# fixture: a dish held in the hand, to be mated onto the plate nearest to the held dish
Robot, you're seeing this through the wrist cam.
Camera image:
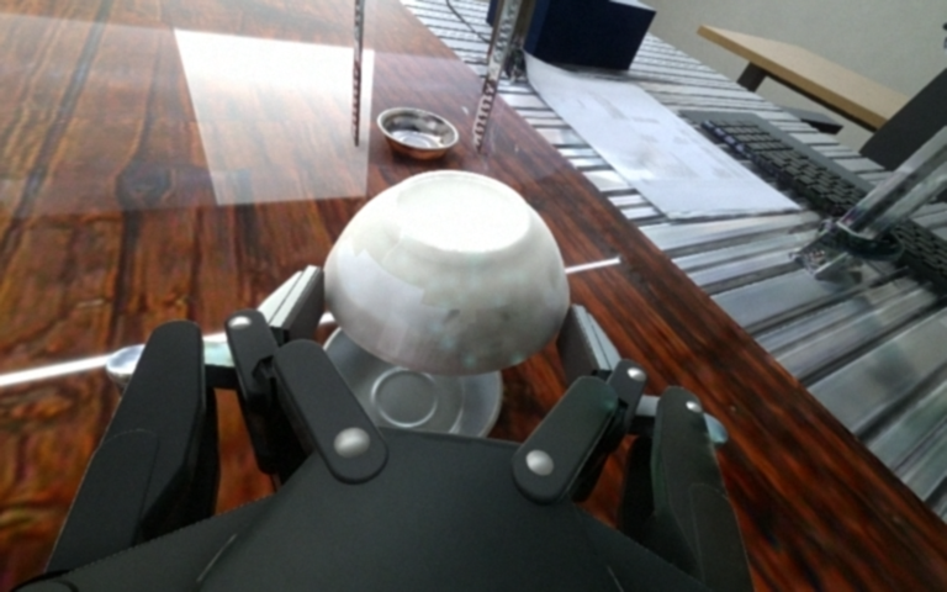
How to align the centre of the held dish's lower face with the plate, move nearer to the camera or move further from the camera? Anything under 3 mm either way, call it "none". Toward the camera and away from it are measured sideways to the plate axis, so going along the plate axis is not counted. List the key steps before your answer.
Lower end at (451,273), plate at (413,372)
Gap along the axis ≈ 28.9 mm
Pushed straight on, it lands at (439,317)
Its miss has a component of 59.8 px further from the camera
Scale that way ≈ 1.87 px/mm
Offset = 59.8 / 1.87 = 32.0 mm
=> Nearer
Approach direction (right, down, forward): [-0.24, 0.66, 0.71]
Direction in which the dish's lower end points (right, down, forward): [-0.15, 0.69, 0.70]
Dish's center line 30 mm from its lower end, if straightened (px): (468,215)
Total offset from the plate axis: 32.3 mm
